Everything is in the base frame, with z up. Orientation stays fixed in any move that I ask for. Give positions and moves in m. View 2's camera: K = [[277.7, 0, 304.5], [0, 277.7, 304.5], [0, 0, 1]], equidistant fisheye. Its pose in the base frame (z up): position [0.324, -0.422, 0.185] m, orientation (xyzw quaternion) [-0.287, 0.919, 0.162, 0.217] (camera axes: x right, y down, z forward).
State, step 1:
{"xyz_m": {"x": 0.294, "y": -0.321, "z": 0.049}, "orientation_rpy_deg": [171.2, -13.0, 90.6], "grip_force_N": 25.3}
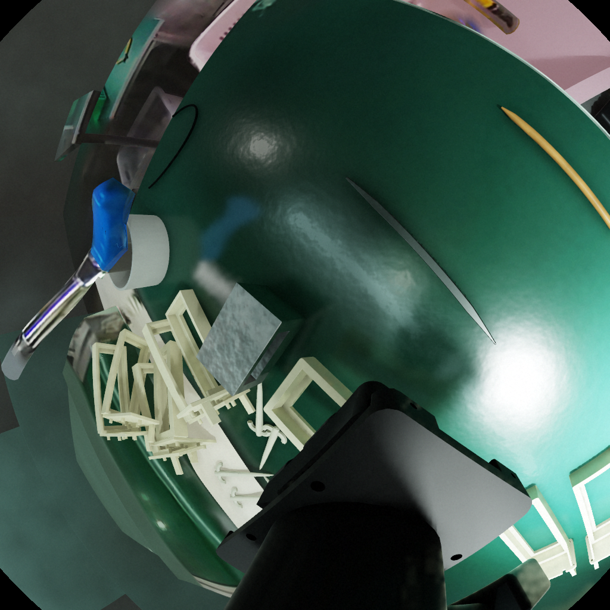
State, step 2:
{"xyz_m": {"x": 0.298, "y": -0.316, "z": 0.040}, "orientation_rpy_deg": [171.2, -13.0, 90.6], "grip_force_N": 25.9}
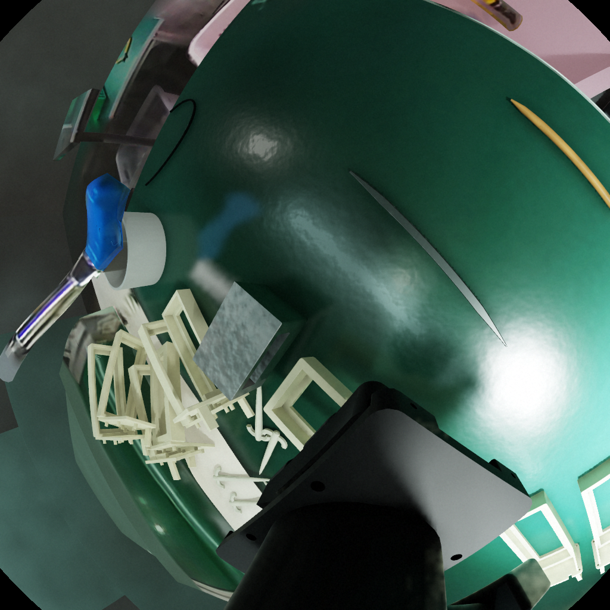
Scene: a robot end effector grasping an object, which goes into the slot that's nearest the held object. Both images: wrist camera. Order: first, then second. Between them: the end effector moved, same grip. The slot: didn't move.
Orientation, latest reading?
[171.2, -13.0, 90.6]
